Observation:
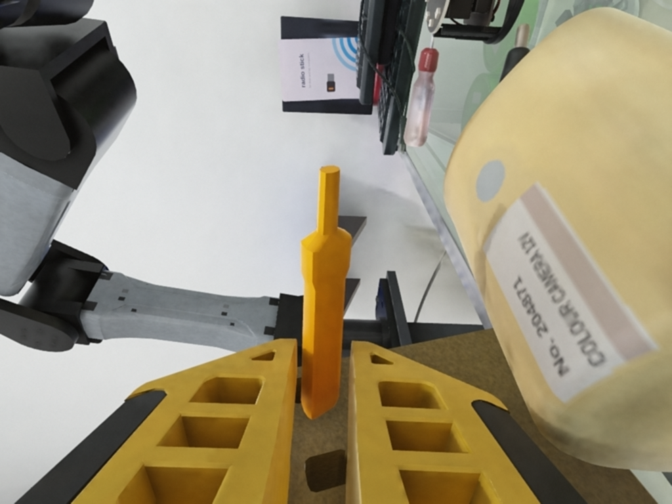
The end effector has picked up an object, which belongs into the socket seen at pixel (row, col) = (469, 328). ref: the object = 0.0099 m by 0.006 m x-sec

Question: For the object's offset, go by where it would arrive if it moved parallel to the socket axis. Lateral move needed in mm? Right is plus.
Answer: 3 mm

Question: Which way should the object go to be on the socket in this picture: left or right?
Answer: right

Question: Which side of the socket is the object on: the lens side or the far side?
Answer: the far side

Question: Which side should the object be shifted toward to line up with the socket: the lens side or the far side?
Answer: the lens side

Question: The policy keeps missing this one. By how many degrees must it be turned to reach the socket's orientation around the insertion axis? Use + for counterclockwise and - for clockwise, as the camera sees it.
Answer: -21°

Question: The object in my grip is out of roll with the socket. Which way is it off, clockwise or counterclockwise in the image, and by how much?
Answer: Counterclockwise, by 21°.

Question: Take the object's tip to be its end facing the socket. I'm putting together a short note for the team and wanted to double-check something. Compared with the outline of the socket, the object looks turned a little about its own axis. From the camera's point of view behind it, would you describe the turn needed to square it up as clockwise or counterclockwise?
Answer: Clockwise
